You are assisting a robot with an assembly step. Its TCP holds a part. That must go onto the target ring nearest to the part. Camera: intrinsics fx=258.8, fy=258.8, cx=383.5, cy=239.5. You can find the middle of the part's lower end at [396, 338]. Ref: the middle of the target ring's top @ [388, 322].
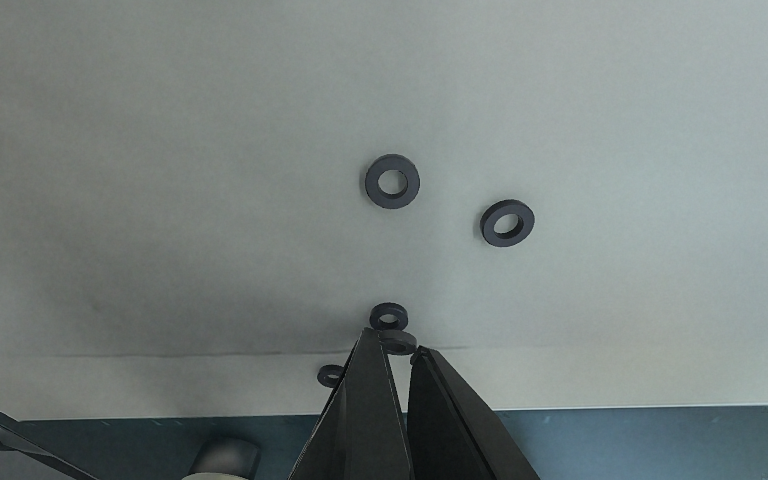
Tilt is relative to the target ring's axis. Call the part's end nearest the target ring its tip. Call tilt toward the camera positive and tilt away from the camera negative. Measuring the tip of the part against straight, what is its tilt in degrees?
+15°
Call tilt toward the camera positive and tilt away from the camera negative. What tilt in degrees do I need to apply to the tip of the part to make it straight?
-15°
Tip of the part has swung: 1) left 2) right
2
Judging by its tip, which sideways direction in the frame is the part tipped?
Right
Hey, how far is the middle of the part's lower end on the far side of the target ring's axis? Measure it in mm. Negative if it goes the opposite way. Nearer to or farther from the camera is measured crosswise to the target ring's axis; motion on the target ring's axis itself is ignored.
0
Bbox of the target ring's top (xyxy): [369, 308, 408, 335]
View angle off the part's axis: 68°
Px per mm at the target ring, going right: 4.1
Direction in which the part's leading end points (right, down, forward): [0.12, -0.73, 0.67]
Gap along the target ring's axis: 5 mm
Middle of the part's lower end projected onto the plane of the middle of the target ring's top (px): [395, 322]
